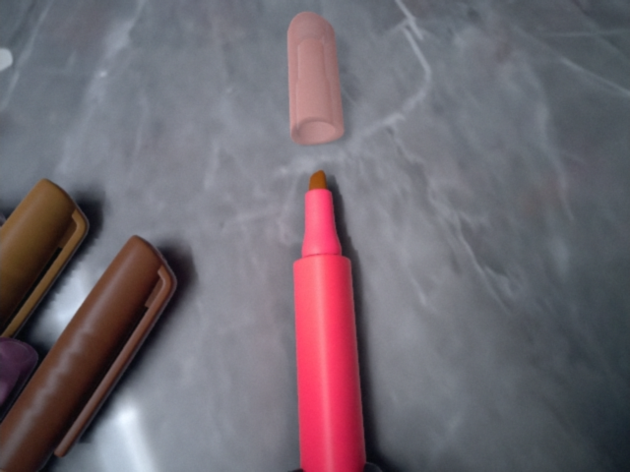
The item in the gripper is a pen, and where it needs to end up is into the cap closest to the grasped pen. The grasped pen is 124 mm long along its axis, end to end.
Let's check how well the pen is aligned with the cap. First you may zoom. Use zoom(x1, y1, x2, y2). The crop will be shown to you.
zoom(250, 100, 420, 270)
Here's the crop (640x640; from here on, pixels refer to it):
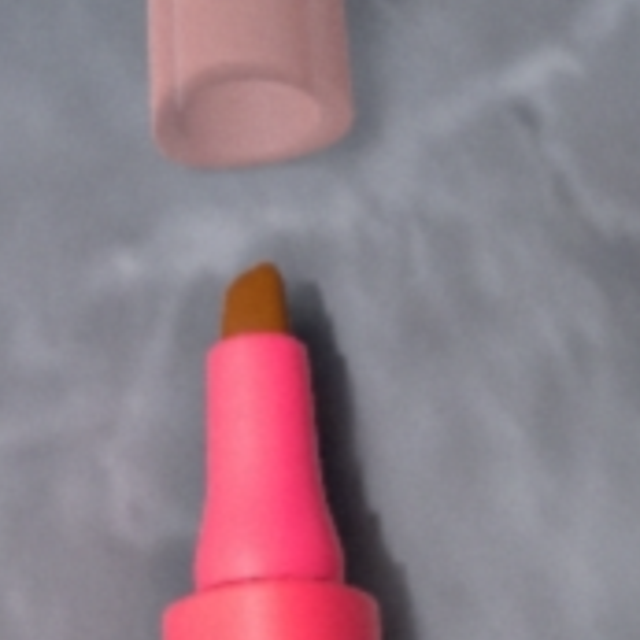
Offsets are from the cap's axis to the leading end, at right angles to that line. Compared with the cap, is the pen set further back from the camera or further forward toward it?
Further back
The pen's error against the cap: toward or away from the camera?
Away
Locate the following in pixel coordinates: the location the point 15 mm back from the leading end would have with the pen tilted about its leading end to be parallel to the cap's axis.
(269, 450)
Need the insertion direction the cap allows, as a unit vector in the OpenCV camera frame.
[-0.05, -0.96, 0.26]
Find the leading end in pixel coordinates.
(257, 262)
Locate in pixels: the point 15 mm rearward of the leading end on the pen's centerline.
(268, 449)
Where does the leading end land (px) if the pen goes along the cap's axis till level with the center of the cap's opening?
(249, 135)
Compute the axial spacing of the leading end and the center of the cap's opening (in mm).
10.8
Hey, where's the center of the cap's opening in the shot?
(247, 120)
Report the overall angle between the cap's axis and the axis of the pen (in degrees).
1
